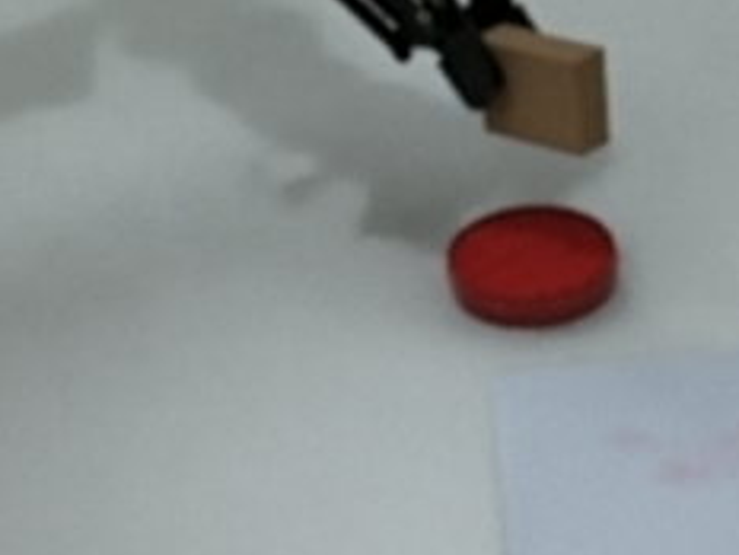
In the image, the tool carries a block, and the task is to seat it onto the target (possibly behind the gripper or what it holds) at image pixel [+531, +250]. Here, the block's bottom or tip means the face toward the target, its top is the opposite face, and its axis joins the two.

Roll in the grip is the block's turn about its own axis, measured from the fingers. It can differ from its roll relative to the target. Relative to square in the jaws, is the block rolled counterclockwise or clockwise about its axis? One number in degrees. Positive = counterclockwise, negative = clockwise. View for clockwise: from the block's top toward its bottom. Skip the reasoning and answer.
-1
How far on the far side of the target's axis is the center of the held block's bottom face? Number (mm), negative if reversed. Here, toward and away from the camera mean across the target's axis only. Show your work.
Bottom at [546, 136], target at [531, 250]
Gap along the axis ≈ 36.5 mm
Pushed straight on, it lands at [557, 237]
Its miss has a component of 10.9 px away from the camera
Scale that way ≈ 1.46 px/mm
Offset = 10.9 / 1.46 = 7.5 mm
Answer: 7.5
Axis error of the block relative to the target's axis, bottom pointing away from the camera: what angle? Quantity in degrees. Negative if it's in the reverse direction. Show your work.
If it were straight, the block would be seen about 64° from end-on
It's seen about 71° from end-on
Its top leans 71 - 64 = 7° away from the camera, so its bottom points towards the camera
Answer: -7
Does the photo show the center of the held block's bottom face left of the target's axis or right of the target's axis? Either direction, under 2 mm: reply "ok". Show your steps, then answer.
Bottom at [546, 136], target at [531, 250]
Gap along the axis ≈ 36.5 mm
Pushed straight on, it lands at [557, 237]
Its miss has a component of 27.7 px right
Scale that way ≈ 2.68 px/mm
Offset = 27.7 / 2.68 = 10.3 mm
Answer: Right
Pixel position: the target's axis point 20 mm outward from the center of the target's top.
[524, 197]
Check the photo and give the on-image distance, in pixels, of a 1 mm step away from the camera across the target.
1.5
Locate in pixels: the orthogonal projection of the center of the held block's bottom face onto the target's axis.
[518, 150]
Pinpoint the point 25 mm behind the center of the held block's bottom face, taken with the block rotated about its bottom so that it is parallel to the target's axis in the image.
[538, 60]
